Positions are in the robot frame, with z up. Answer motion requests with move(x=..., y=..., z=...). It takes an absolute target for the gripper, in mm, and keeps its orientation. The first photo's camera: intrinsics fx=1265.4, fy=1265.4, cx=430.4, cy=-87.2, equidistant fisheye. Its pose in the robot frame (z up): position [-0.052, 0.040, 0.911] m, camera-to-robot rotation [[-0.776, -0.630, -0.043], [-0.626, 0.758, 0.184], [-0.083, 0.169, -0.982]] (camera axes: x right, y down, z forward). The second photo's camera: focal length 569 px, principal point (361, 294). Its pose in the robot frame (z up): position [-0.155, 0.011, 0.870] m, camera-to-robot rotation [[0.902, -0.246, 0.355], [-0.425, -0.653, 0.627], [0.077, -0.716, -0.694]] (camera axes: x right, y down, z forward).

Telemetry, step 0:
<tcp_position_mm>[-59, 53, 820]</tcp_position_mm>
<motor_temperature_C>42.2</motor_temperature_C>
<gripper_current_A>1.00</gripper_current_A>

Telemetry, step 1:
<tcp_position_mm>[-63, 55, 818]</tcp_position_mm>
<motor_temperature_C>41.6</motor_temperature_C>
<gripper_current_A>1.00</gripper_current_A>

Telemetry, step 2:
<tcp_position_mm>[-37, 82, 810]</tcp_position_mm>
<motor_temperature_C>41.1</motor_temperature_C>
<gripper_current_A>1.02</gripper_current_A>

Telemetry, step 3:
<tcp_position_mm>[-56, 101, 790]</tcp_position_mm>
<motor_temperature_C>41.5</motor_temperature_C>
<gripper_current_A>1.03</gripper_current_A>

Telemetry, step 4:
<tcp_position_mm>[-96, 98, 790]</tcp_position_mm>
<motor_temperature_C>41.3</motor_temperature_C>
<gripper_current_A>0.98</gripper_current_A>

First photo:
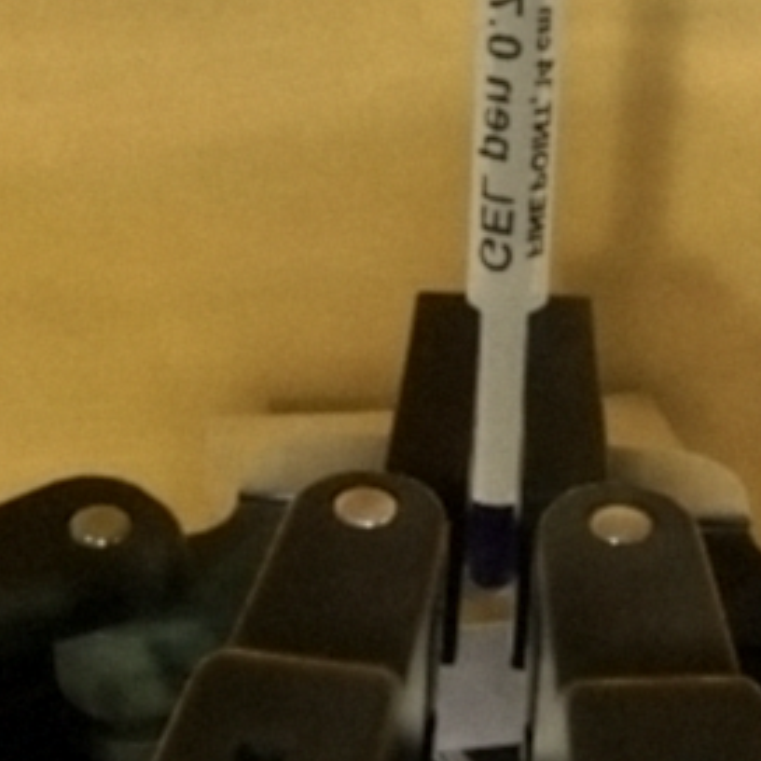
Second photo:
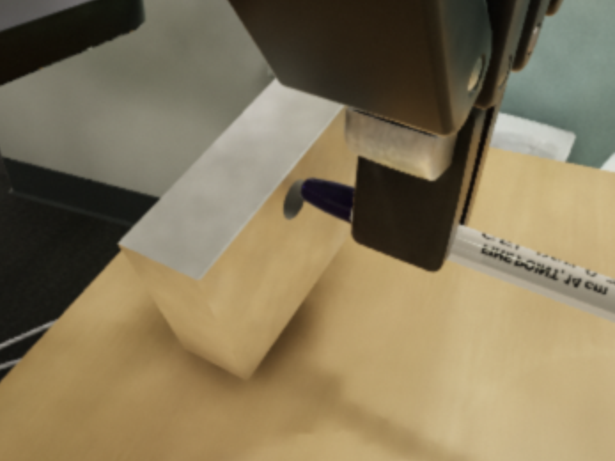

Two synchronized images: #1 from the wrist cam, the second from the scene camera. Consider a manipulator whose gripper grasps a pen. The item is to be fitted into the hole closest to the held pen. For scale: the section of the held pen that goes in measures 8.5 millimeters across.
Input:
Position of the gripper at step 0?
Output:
[-59, 53, 820]

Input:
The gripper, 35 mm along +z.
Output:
move(x=-96, y=98, z=825)
